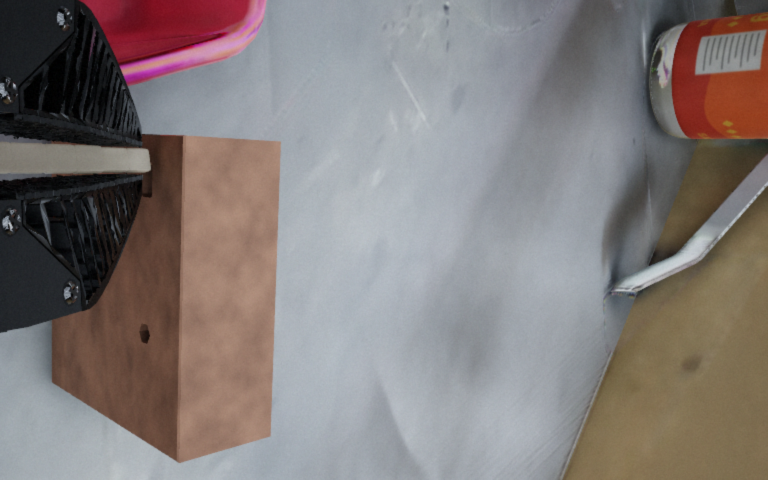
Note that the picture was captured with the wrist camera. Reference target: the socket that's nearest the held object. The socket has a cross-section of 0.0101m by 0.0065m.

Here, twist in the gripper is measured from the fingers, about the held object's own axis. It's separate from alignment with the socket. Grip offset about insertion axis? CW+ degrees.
-12°

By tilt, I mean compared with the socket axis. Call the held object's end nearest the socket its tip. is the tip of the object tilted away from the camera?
yes

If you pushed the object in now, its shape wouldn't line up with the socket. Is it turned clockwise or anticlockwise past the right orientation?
It's turned anticlockwise past it.

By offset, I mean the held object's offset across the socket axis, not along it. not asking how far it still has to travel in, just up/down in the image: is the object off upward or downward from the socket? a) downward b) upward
b

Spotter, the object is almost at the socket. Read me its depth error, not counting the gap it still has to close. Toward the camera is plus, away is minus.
+3 mm
